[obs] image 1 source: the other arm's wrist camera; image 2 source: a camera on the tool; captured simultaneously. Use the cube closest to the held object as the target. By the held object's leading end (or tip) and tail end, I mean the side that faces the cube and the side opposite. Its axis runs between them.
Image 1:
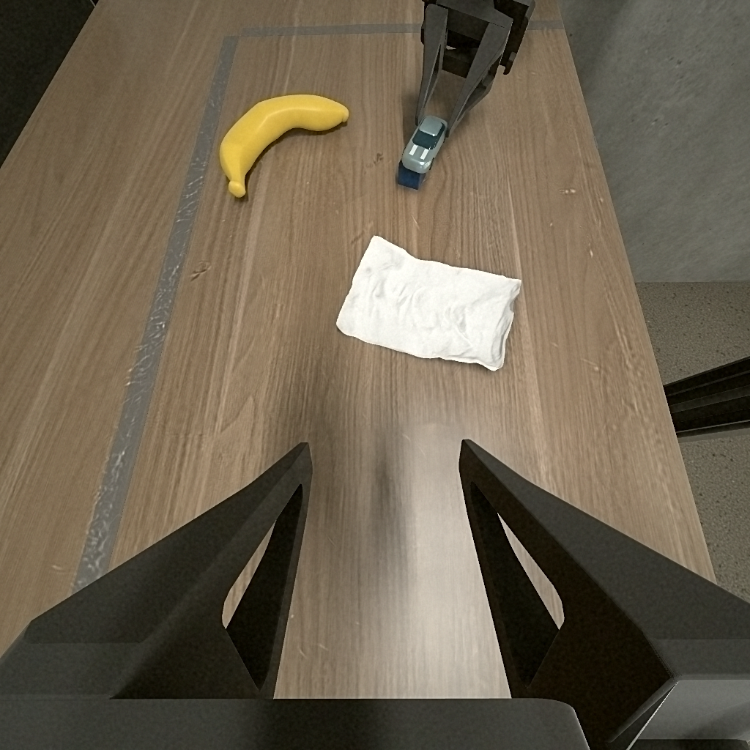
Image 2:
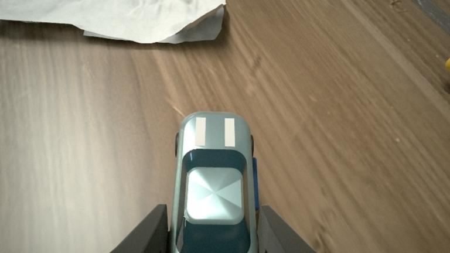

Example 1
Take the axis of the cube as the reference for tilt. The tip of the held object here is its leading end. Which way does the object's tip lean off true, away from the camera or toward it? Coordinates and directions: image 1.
Away
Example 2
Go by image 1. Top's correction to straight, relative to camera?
1.9° away from the camera.
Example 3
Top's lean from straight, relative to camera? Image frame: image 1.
1.9° toward the camera.
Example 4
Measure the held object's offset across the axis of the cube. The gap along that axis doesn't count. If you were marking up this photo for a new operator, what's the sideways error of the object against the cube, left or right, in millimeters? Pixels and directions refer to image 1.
Right, 10.2 mm
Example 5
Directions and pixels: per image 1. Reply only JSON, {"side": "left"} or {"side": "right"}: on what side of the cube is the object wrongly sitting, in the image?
{"side": "right"}
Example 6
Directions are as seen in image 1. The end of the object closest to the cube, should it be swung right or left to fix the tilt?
It should be swung right.
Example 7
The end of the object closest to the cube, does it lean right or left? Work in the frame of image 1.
It leans left.
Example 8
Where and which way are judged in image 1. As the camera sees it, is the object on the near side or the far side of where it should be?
the far side
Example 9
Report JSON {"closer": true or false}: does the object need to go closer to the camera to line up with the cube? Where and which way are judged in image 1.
{"closer": true}
